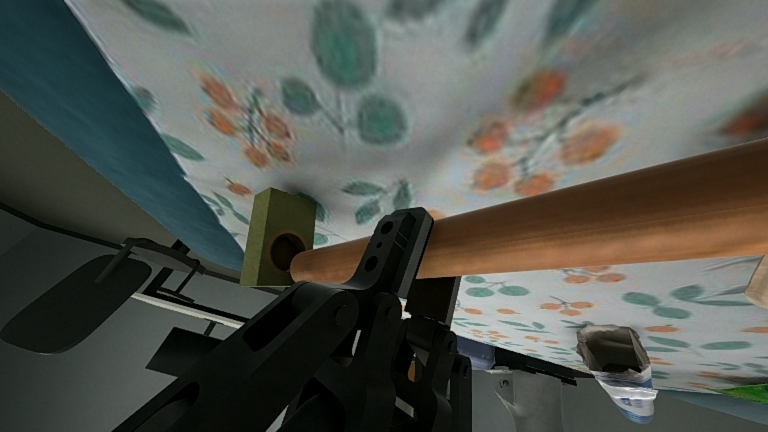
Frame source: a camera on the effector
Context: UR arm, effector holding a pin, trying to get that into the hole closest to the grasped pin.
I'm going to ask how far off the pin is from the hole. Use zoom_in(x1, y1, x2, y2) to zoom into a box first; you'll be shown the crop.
zoom_in(260, 190, 420, 350)
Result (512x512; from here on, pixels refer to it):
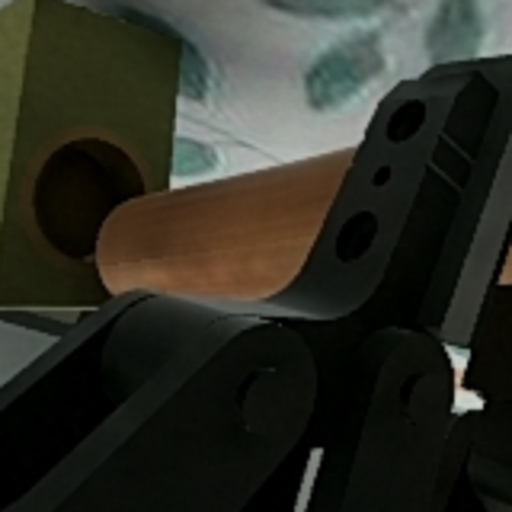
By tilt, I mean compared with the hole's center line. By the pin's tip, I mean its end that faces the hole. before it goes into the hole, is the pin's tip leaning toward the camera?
no
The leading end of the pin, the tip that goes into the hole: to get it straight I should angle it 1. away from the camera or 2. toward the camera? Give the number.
2
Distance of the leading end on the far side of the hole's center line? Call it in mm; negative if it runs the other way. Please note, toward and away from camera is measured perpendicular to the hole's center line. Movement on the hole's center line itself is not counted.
6.1
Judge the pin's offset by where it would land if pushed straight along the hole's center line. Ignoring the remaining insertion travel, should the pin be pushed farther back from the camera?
No.
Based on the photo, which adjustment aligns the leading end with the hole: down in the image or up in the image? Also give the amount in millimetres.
Up, 14.1 mm
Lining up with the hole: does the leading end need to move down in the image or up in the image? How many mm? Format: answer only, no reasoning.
Up, 14.1 mm
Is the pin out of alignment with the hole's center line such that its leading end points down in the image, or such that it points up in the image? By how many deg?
Down, 2°
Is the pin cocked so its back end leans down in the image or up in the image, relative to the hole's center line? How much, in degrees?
Up, 2°
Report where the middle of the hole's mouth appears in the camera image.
[93, 198]
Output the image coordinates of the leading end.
[143, 251]
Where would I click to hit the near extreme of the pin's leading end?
[92, 260]
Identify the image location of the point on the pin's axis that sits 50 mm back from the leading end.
[280, 228]
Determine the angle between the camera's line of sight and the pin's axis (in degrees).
30°
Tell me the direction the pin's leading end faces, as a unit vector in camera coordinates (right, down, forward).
[-0.75, 0.23, 0.62]
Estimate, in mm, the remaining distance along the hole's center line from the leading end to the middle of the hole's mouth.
9.4 mm
